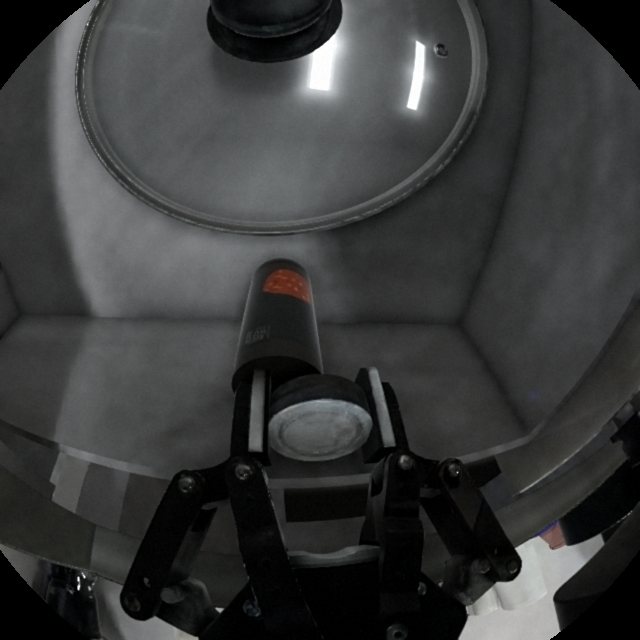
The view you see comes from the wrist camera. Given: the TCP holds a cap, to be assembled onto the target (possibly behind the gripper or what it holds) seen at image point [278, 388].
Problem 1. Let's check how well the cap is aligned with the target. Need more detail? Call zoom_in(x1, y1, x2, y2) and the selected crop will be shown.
zoom_in(170, 280, 420, 530)
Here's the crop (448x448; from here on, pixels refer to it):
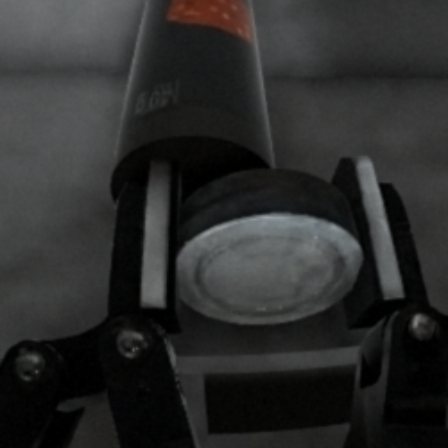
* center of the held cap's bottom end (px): (263, 232)
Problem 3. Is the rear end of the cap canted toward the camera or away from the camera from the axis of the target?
toward
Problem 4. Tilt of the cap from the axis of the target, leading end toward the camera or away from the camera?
away
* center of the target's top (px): (193, 195)
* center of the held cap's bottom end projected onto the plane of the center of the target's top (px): (259, 194)
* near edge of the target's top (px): (186, 134)
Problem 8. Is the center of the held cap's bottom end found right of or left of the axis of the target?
right
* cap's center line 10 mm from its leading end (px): (267, 268)
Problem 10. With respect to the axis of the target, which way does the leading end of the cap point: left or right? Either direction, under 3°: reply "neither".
neither
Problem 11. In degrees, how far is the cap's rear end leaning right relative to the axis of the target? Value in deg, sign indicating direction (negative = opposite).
-1
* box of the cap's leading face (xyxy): [173, 168, 351, 281]
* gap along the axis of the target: 11.1 mm
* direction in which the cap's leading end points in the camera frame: [-0.09, -0.53, 0.84]
